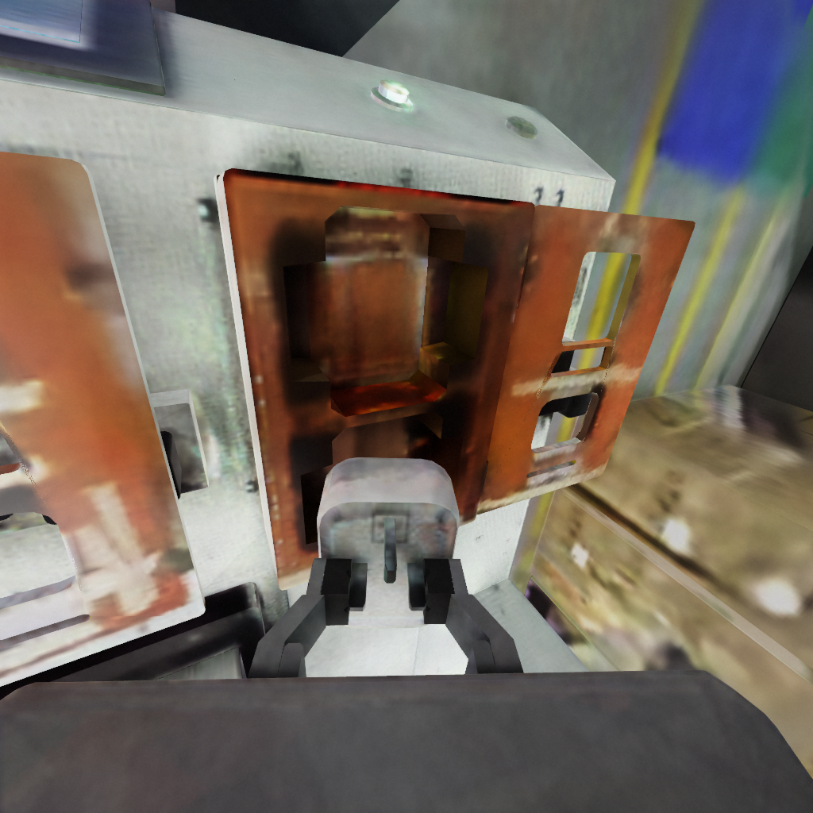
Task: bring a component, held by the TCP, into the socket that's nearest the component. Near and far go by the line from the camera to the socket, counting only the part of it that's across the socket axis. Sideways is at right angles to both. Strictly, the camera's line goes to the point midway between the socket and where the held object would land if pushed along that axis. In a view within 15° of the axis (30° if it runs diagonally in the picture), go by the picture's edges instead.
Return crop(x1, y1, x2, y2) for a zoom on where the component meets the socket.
crop(200, 330, 610, 740)
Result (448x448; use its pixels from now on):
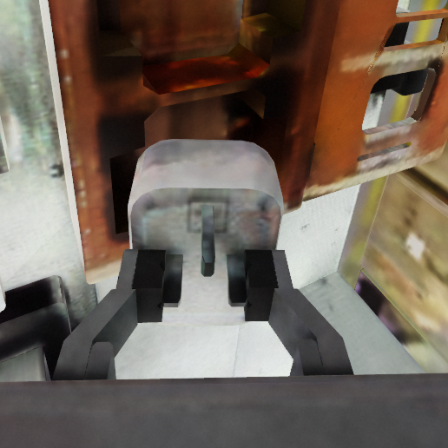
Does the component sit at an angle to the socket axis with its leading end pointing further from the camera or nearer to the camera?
Further
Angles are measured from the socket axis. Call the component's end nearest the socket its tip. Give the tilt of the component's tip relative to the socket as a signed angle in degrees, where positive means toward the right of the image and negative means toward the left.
+22°
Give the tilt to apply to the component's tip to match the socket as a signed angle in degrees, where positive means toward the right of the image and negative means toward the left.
-22°
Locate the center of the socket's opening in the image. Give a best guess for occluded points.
(206, 171)
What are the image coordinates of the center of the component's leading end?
(203, 208)
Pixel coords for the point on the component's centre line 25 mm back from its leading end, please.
(203, 255)
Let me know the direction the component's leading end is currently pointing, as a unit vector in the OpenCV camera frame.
[-0.05, -0.47, 0.88]
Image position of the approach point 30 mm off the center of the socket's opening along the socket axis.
(234, 212)
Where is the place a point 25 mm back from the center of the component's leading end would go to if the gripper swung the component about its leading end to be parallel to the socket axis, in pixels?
(230, 250)
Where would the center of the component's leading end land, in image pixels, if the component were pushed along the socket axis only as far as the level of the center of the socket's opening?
(185, 178)
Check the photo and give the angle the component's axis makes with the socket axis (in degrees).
24
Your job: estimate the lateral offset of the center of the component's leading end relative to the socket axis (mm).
11
